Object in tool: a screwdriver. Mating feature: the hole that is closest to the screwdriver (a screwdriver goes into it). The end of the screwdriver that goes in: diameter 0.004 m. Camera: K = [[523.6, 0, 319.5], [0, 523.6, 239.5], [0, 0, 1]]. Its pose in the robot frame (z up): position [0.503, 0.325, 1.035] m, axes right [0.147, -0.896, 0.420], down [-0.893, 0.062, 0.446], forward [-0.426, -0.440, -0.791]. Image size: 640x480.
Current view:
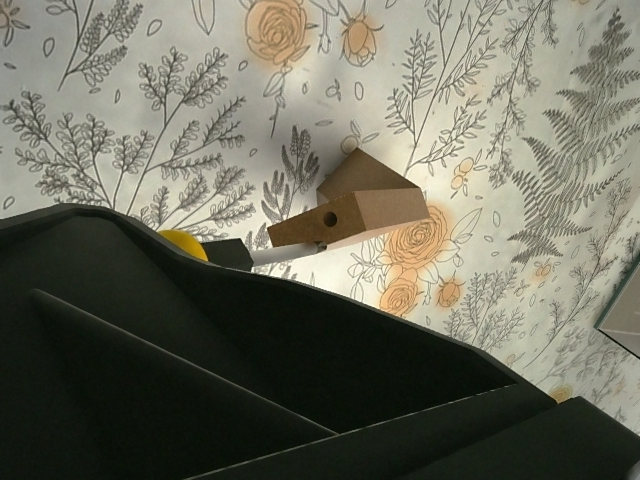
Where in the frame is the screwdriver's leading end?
(326, 245)
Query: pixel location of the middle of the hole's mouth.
(330, 219)
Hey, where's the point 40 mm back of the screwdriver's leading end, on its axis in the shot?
(247, 259)
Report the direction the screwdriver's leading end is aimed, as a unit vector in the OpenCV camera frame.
[0.49, -0.08, 0.87]
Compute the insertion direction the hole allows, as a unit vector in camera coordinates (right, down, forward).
[0.50, -0.10, 0.86]
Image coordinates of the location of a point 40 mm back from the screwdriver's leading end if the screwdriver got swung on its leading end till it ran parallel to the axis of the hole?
(246, 263)
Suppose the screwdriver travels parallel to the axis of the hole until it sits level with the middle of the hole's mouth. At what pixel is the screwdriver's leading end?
(331, 244)
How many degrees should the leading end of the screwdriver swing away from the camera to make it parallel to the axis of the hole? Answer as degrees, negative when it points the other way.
-1
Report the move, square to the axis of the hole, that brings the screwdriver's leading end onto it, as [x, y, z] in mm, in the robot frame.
[7.4, 0.1, -3.1]
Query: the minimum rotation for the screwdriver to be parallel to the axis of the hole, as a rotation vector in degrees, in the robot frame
[0, -1, 1]
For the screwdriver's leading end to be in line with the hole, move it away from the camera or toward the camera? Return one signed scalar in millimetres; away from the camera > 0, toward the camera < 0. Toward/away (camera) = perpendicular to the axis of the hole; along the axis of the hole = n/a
-1.4
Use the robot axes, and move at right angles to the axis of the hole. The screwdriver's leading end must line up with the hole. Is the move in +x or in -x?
+x
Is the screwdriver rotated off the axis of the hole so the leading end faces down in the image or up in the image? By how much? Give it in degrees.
Down, 1°
